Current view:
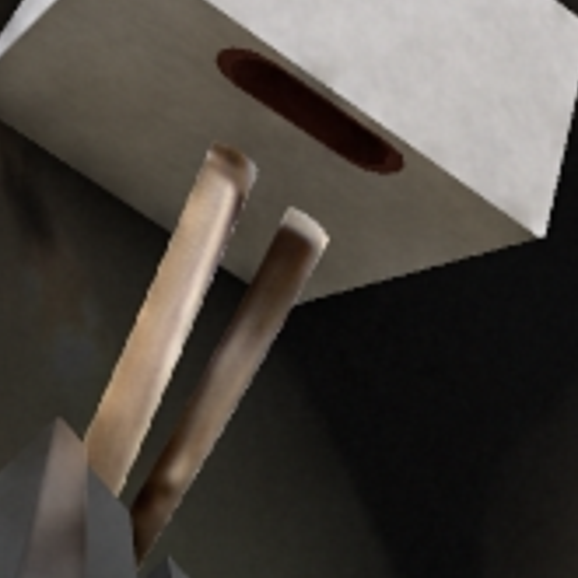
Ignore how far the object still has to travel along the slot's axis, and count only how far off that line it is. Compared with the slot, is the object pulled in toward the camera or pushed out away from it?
Pushed out
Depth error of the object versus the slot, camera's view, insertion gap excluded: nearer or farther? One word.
farther
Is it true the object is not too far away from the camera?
No
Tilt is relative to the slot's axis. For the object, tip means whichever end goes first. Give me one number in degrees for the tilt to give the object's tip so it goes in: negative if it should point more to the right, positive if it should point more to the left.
+3°
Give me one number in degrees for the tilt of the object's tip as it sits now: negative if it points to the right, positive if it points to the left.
-3°
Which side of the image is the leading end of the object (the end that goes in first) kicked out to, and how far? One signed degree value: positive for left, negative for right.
-3°
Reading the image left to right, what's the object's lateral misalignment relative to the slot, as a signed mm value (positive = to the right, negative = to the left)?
-1 mm
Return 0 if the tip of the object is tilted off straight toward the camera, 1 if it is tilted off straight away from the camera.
1
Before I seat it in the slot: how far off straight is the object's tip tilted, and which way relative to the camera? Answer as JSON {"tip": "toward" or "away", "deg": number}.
{"tip": "away", "deg": 9}
